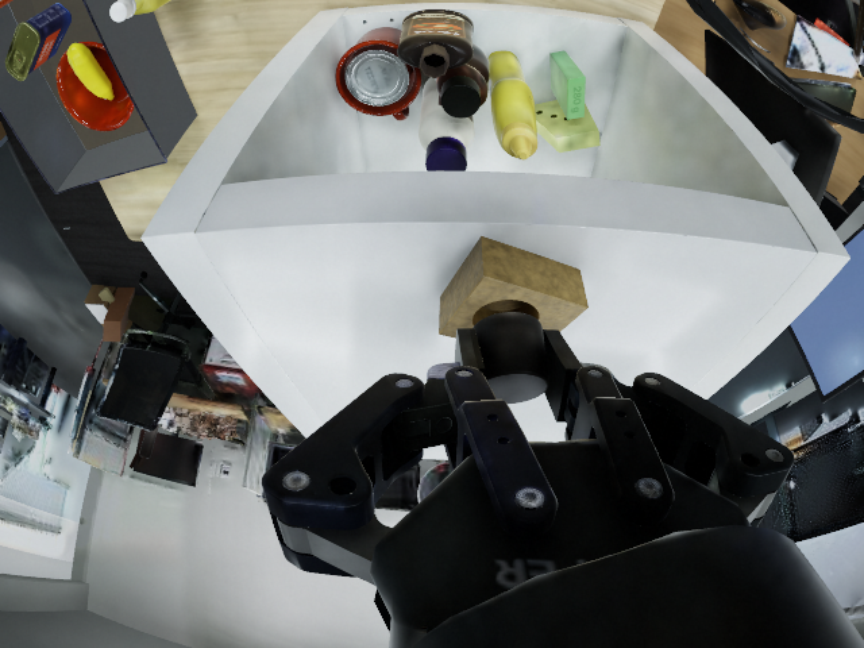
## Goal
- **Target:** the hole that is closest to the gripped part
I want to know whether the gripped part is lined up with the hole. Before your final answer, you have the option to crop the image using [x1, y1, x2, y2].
[360, 230, 610, 480]
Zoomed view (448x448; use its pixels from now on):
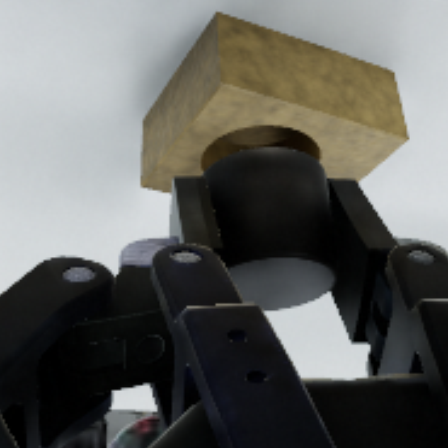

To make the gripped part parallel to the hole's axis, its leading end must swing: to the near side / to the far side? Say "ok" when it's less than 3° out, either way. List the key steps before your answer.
Leading end at [261, 183]
20 mm back along its center line: [268, 260]
If it were straight, that would be at [266, 261]
The difference has a component of 0.5 px to the near side
At about 1.97 px/mm, that's 0.5 / 1.97 = 0.3 mm
Its rear end leans asin(0.3 / 20) = 1° that way, so its leading end points to the far side
So: ok

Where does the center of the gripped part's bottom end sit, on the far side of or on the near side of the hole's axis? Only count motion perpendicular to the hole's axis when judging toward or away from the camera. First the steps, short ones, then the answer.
Leading end at [261, 183], hole at [260, 161]
Gap along the axis ≈ 15.5 mm
Pushed straight in, it lands at [257, 129]
Its miss has a component of 31.7 px to the near side
Scale that way ≈ 2.24 px/mm
Offset = 31.7 / 2.24 = 14.2 mm
So: Near side

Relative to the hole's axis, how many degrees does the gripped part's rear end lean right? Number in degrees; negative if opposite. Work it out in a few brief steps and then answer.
Leading end at [261, 183]
20 mm back along its center line: [268, 260]
If it were straight, that would be at [266, 261]
The difference has a component of 1.8 px right
At about 4.57 px/mm, that's 1.8 / 4.57 = 0.4 mm
Its rear end leans asin(0.4 / 20) = 1° that way, so its leading end points left
So: 1

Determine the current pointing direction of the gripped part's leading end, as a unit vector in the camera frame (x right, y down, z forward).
[0.02, -0.83, 0.56]

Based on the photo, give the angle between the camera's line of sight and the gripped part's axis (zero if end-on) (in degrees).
58

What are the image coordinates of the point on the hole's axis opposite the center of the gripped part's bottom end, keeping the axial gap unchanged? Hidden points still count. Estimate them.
[264, 213]
